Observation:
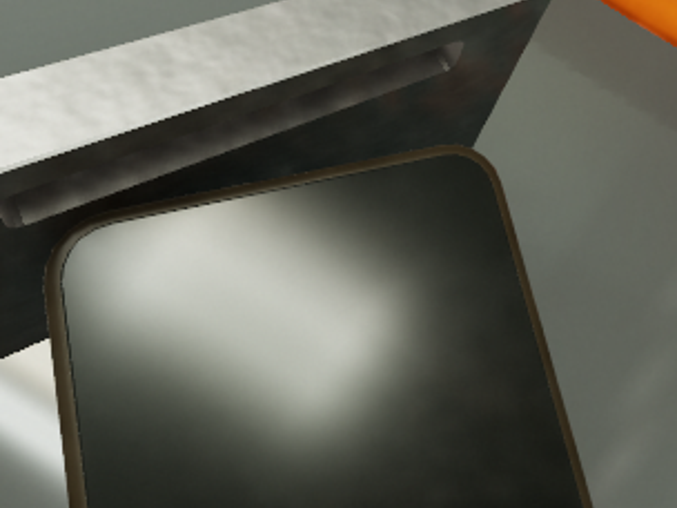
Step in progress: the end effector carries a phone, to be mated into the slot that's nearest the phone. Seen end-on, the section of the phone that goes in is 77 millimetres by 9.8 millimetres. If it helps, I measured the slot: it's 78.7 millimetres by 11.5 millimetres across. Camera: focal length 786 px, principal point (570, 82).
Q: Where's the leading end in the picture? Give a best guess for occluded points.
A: (289, 178)
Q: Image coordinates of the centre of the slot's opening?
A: (265, 123)
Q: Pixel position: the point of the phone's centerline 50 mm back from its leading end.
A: (347, 464)
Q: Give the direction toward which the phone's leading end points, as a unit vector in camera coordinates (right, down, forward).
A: [-0.29, -0.92, 0.27]
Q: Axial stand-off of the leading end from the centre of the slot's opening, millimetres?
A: 6.9 mm
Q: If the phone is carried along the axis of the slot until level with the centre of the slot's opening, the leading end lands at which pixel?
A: (273, 147)
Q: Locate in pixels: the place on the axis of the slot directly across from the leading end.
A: (281, 155)
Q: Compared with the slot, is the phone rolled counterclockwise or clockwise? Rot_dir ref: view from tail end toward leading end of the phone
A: Counterclockwise
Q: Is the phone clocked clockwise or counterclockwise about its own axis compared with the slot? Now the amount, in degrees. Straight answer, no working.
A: Counterclockwise, 2°
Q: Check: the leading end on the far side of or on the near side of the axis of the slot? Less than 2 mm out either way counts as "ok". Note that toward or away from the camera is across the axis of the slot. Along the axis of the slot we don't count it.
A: Far side
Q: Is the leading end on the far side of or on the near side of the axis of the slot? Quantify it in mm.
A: Far side, 11.5 mm
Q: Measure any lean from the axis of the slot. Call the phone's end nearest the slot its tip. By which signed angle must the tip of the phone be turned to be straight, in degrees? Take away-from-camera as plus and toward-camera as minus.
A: +6°
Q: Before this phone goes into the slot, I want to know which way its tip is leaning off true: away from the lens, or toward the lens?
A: Toward the lens
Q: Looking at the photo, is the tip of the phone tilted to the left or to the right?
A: To the right.
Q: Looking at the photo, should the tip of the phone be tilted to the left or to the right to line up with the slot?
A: To the left.
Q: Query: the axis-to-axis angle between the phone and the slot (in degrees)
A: 15°
